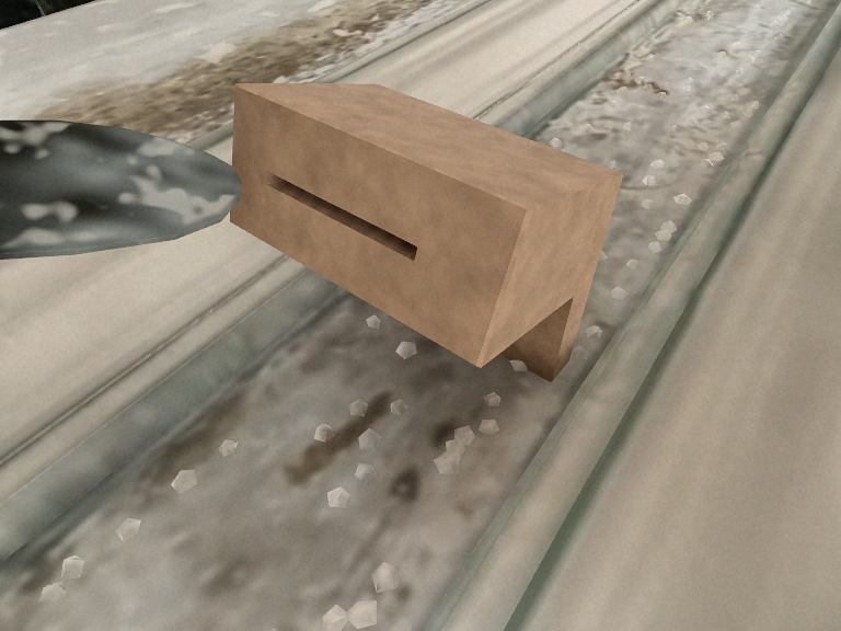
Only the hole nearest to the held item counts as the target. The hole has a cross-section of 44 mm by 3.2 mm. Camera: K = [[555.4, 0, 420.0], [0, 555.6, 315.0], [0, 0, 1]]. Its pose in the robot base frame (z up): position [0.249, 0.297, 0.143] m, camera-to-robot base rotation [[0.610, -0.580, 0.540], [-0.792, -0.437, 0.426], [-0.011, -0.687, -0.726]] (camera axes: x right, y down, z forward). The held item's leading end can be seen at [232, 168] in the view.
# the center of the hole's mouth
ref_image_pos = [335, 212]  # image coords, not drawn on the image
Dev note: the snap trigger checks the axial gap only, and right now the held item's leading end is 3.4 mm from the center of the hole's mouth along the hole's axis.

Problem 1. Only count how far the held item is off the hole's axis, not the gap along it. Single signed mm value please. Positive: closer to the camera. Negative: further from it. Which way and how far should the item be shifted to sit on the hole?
26.3

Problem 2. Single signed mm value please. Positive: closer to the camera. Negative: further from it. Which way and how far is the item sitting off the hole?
-26.3

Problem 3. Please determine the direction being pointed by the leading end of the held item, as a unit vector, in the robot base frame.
[0.92, 0.00, -0.40]

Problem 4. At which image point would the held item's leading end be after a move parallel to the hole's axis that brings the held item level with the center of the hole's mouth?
[244, 166]

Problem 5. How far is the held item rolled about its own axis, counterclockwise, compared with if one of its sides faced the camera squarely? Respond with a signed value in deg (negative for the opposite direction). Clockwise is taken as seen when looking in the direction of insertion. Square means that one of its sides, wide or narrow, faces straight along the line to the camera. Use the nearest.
-33

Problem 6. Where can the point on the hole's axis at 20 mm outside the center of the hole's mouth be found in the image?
[261, 231]

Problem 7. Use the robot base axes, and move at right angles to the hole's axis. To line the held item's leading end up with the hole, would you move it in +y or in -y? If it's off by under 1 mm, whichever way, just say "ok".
-y

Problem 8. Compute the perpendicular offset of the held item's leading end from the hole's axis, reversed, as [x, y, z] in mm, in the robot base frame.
[-0.1, -29.5, -0.3]

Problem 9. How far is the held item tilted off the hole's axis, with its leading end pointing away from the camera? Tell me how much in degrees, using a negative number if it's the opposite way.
1

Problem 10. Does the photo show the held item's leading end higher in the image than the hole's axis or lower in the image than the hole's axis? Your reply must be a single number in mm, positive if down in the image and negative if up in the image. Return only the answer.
-13.4

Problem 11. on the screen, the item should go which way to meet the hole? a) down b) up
a

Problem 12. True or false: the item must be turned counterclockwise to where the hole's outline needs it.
True

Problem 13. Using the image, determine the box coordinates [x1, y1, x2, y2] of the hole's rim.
[265, 170, 417, 261]

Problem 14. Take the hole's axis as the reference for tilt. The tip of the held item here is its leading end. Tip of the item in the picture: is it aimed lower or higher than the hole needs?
lower

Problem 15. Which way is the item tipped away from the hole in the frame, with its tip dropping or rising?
dropping

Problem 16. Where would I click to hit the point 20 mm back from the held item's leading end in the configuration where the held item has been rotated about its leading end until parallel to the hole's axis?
[151, 179]
